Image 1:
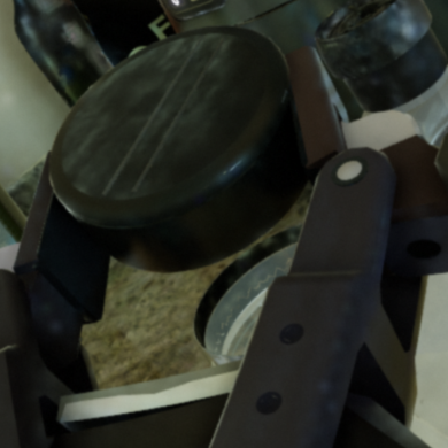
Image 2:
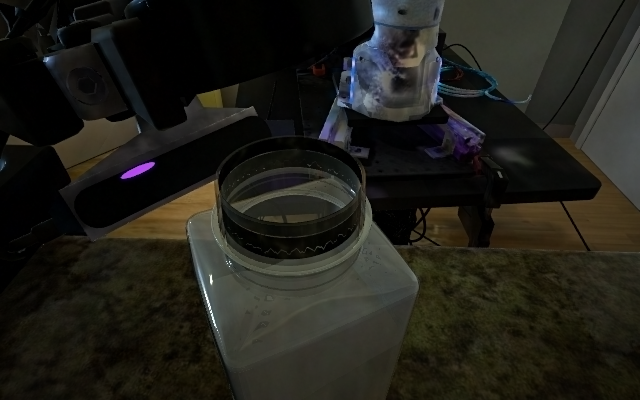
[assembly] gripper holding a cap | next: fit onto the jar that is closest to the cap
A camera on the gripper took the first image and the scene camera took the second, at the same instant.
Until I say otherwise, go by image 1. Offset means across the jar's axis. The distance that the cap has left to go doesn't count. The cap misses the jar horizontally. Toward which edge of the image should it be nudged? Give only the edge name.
left
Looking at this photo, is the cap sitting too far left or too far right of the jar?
It's sitting too far right.
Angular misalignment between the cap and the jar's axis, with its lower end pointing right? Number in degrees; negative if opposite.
0
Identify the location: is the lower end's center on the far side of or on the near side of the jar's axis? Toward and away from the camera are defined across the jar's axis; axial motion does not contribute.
Near side
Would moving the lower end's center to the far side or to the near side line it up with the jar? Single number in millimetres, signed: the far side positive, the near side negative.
3.4
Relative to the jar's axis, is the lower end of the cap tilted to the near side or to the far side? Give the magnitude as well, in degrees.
Far side, 20 degrees
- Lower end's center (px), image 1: (200, 169)
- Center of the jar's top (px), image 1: (273, 284)
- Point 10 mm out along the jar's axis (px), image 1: (252, 256)
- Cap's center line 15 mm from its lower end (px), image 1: (169, 123)
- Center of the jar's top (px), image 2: (290, 173)
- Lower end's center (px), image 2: (269, 56)
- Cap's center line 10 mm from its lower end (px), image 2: (254, 14)
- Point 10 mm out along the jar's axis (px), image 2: (289, 147)
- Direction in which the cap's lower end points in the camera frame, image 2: [0.29, 0.83, 0.48]
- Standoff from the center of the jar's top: 37.2 mm
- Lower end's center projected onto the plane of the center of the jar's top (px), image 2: (278, 174)
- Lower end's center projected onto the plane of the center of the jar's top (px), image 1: (285, 284)
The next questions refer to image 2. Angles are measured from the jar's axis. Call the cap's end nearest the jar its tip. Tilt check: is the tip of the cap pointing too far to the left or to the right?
right
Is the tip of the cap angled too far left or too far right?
Too far right
